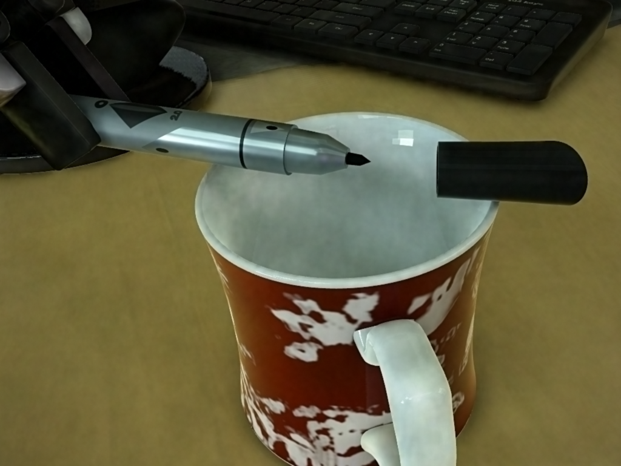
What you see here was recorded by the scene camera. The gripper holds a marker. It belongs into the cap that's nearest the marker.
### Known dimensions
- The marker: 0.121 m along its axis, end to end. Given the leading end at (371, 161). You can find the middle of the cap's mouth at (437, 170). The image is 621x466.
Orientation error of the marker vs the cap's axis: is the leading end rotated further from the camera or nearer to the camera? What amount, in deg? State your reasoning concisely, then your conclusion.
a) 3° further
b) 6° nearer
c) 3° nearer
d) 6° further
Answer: If it were straight, the marker would be seen about 95° from end-on
It's seen about 101° from end-on
Its back end leans 101 - 95 = 6° further from the camera, so its leading end points nearer to the camera
So: b
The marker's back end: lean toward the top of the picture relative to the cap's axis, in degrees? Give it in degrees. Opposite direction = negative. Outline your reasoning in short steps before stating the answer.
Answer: Leading end at (371, 161)
50 mm back along its center line: (212, 138)
If it were straight, that would be at (204, 161)
The difference has a component of 23.8 px toward the top of the picture
At about 3.33 px/mm, that's 23.8 / 3.33 = 7.1 mm
Its back end leans asin(7.1 / 50) = 8° that way, so its leading end points toward the bottom of the picture
So: 8
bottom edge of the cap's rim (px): (437, 194)
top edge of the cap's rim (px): (438, 144)
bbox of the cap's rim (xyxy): [436, 145, 438, 194]
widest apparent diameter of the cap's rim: 49 px
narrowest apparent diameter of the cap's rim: 1 px
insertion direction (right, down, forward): [0.98, 0.02, -0.18]
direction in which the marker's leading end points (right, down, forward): [0.95, 0.17, -0.27]
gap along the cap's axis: 18.7 mm
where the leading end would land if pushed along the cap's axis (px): (437, 161)
